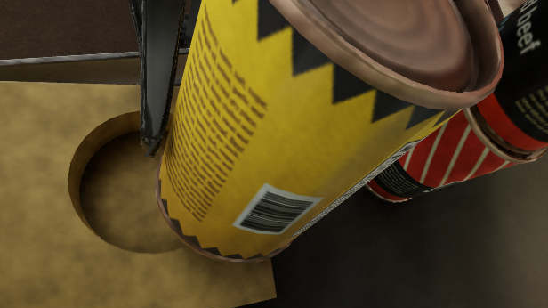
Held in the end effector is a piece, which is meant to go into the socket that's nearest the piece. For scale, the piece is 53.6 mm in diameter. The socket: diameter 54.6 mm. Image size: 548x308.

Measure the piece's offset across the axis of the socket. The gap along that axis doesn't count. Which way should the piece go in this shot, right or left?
It should go left.

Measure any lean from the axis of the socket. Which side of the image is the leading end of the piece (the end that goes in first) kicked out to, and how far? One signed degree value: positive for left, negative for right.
4.8°

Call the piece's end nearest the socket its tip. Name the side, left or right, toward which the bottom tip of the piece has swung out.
left

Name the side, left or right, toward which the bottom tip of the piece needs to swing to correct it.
right

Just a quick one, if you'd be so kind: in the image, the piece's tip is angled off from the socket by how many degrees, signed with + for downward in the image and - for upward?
+13.0°

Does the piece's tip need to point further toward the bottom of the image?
No

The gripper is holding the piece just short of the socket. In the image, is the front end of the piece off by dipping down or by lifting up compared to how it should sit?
down

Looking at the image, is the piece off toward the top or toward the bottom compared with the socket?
It's off toward the bottom of the image.

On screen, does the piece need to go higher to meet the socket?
Yes
